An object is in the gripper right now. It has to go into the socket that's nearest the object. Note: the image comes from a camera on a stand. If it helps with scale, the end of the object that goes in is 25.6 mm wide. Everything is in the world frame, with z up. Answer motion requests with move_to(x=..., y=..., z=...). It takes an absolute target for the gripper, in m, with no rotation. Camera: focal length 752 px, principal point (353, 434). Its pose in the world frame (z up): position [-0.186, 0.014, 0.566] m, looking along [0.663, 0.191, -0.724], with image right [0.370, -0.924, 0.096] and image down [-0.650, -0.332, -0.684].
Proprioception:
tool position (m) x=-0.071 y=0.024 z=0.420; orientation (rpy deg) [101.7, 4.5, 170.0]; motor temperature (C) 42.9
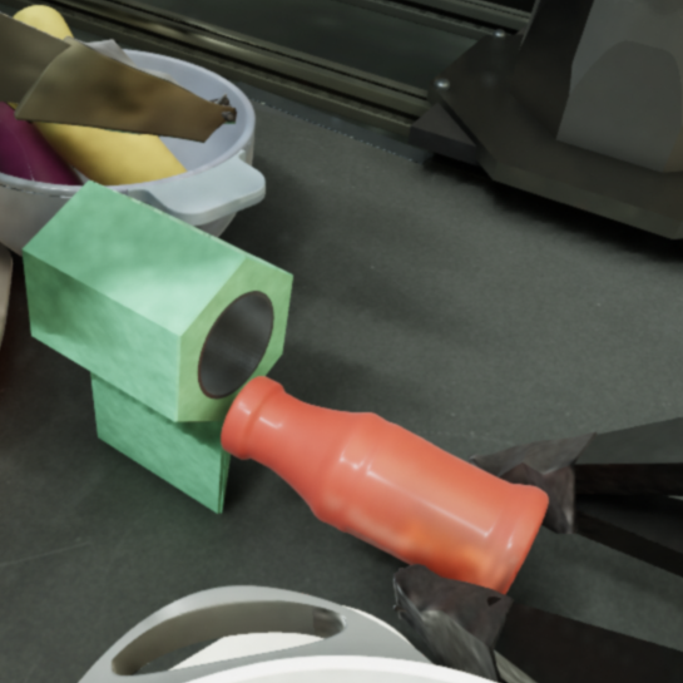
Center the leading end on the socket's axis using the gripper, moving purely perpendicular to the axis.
move_to(x=-0.062, y=0.022, z=0.431)
